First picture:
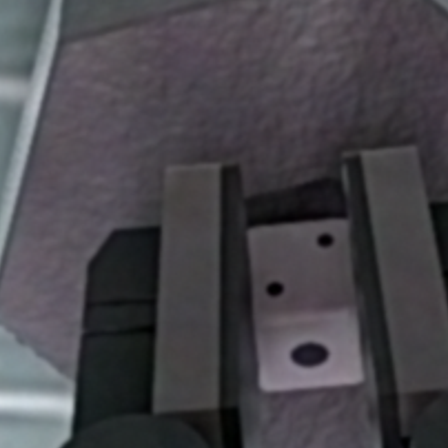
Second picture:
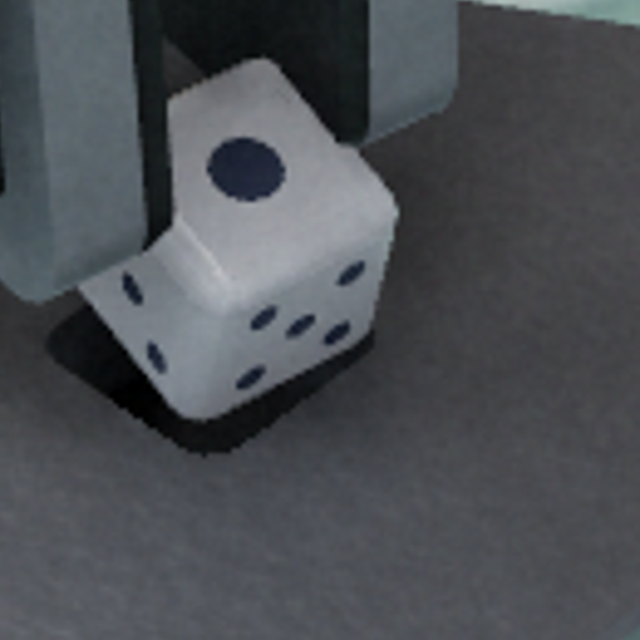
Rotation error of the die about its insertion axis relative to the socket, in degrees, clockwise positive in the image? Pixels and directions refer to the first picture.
+9.6

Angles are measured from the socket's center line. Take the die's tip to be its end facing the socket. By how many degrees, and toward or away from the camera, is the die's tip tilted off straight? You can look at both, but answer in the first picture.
15.3 degrees, toward the camera.

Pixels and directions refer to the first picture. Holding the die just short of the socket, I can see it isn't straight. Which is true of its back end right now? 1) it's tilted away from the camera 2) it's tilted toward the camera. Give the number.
1

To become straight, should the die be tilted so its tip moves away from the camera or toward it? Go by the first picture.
It should be tilted so its tip moves away from the camera.
